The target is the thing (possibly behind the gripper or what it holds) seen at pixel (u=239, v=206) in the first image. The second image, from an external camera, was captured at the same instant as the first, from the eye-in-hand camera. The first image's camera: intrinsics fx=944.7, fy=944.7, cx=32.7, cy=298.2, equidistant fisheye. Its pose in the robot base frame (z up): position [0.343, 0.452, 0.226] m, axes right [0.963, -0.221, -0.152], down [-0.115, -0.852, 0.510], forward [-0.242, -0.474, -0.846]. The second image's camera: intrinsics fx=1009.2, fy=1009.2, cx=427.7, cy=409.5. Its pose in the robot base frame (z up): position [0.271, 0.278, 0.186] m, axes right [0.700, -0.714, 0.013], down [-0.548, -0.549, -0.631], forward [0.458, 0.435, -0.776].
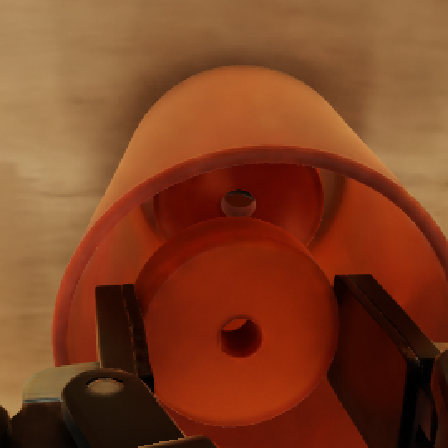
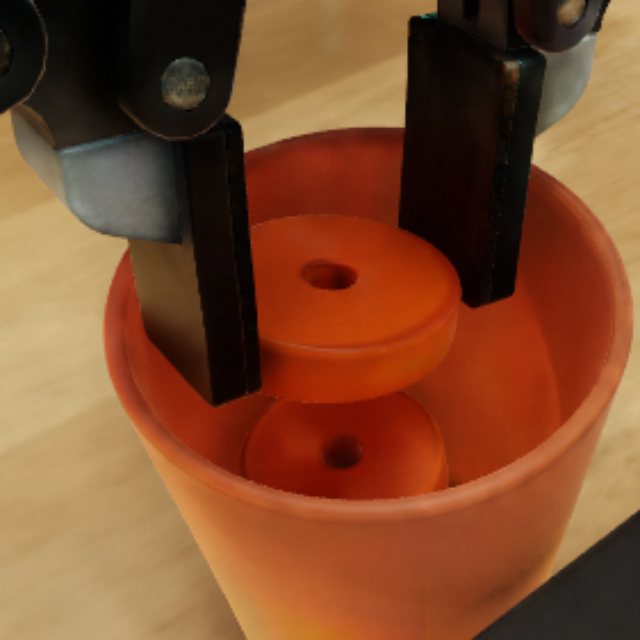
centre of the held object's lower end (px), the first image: (229, 312)
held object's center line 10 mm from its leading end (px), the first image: (239, 335)
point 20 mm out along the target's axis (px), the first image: (243, 249)
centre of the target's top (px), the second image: (341, 450)
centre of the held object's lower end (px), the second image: (327, 329)
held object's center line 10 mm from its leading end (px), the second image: (326, 271)
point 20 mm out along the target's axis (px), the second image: (335, 378)
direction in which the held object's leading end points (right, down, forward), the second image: [-0.06, 0.78, 0.63]
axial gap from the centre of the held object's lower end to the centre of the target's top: 37 mm
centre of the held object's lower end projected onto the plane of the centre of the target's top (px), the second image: (340, 474)
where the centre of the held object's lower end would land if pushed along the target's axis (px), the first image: (224, 223)
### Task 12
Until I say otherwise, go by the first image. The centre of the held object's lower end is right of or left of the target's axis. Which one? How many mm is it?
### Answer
4 mm left
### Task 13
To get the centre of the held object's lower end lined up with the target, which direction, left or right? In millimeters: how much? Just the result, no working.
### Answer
4 mm right
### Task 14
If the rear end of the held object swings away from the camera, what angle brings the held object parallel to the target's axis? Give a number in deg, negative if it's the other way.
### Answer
7
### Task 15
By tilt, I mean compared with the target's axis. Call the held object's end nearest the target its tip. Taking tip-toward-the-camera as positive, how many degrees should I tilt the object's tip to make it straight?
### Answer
7 degrees
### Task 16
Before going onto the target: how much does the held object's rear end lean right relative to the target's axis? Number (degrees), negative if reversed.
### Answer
10
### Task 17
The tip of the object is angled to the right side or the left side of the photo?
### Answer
It is angled to the left side.
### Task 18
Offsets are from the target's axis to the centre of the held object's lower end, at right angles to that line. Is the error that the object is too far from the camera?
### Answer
Yes
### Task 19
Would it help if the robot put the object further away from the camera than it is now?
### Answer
No
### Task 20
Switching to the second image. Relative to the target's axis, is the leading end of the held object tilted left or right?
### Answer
left
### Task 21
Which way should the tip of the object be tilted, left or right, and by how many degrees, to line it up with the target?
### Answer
Right, 4 degrees
